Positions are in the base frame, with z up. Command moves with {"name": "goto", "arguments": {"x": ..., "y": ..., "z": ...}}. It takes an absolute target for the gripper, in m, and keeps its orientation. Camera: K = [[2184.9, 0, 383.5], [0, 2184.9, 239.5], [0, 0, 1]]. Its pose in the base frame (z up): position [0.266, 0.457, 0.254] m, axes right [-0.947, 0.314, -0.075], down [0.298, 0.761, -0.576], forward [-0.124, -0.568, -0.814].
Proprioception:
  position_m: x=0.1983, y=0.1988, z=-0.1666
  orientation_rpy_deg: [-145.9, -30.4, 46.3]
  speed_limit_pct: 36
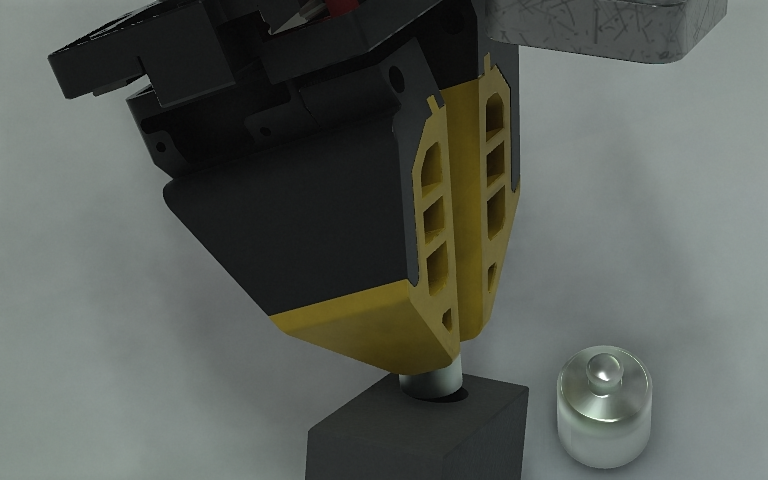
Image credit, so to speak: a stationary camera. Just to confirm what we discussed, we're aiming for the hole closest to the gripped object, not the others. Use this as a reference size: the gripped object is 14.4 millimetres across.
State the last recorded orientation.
[-145.9, -30.4, 46.3]
